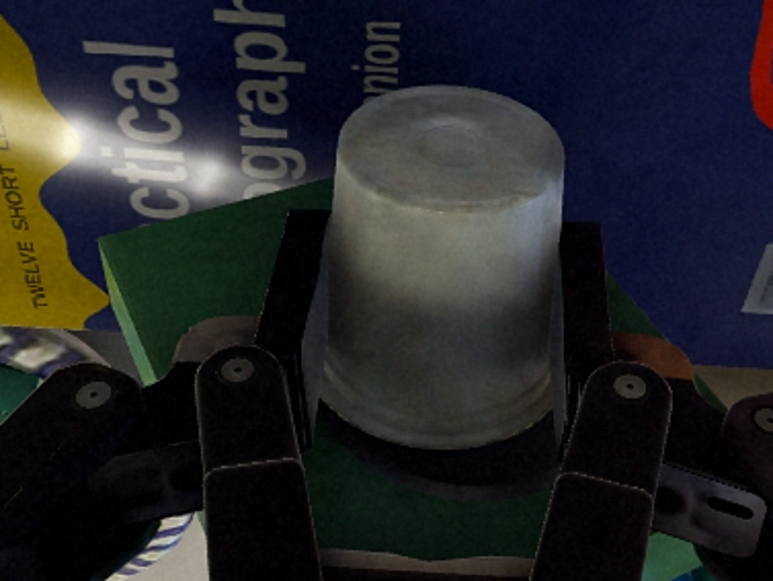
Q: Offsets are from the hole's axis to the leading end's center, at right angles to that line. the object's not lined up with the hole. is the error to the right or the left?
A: to the left
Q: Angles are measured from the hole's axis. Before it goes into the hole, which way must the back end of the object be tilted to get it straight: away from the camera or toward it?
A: The back end must be tilted 3° toward the camera.
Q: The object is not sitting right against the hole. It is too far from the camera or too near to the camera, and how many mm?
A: Too far from the camera, by 4.0 mm.
